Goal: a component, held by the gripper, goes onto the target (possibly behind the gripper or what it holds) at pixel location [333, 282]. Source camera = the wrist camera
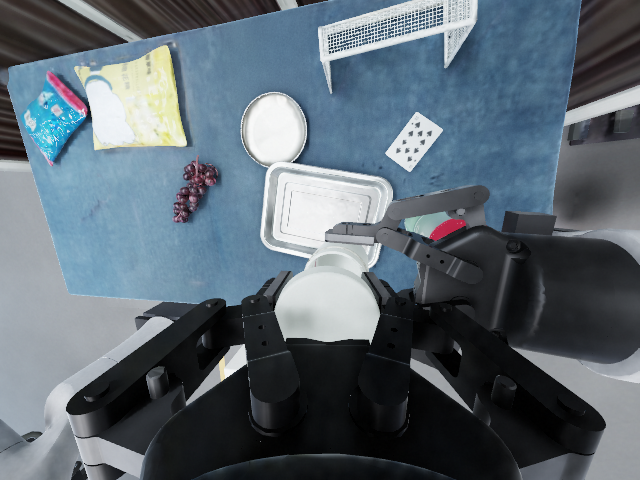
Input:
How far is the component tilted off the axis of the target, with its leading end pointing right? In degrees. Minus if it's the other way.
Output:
-10
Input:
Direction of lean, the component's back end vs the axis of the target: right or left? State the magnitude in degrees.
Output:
10° right
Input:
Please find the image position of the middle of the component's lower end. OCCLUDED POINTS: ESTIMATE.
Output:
[326, 312]
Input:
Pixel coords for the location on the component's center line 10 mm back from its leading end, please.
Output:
[326, 323]
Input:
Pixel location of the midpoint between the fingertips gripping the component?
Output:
[326, 286]
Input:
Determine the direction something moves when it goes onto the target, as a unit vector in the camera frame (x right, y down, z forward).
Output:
[0.21, -0.22, 0.95]
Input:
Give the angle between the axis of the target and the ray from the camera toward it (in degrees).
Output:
25
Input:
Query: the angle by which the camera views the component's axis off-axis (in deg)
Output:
31
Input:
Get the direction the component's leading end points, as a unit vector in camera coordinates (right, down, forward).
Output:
[0.03, -0.23, 0.97]
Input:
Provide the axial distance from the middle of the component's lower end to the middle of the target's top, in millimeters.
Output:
39.1
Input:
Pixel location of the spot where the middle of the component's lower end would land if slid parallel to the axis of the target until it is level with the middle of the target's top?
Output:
[337, 283]
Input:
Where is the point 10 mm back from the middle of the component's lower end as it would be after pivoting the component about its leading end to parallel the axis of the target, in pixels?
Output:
[322, 323]
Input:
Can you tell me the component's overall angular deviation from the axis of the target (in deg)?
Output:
10
